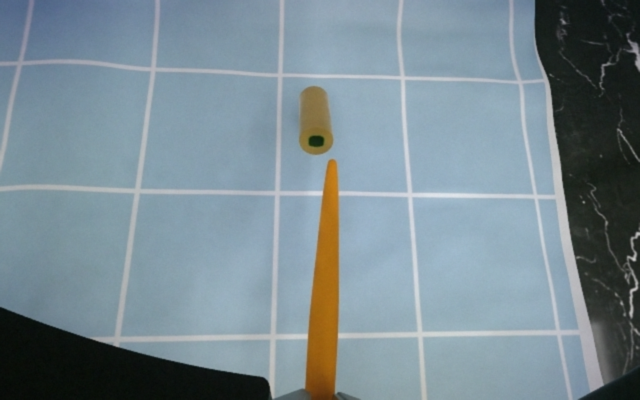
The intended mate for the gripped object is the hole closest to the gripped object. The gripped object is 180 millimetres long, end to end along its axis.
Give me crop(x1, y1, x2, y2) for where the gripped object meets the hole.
crop(280, 110, 380, 210)
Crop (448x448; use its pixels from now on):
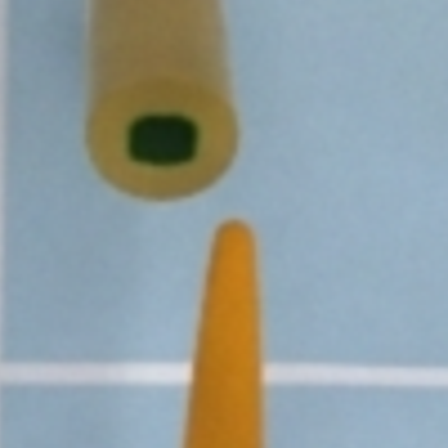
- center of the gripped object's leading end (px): [234, 225]
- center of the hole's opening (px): [162, 141]
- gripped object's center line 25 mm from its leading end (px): [224, 407]
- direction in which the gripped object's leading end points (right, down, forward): [0.06, -0.76, 0.65]
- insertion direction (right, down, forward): [-0.04, -0.72, 0.69]
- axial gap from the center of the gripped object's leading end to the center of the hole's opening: 6.6 mm
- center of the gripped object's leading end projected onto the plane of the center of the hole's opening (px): [230, 186]
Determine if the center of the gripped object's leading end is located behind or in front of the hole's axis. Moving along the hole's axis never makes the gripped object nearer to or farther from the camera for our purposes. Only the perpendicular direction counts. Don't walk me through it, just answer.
behind
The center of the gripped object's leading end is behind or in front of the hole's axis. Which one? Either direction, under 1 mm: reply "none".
behind
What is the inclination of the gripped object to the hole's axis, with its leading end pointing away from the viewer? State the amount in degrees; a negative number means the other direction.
-3
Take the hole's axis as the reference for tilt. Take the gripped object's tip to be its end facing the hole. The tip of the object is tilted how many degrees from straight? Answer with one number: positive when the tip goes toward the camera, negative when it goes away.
+3°
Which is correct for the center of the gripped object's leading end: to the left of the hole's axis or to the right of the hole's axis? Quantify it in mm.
right, 6.7 mm
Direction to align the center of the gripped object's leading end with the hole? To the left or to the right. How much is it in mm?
left, 6.7 mm
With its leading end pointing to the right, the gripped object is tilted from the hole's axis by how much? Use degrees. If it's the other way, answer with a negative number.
6
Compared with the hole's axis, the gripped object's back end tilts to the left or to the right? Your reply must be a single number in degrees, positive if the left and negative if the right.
6
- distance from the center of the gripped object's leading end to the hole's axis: 9.5 mm
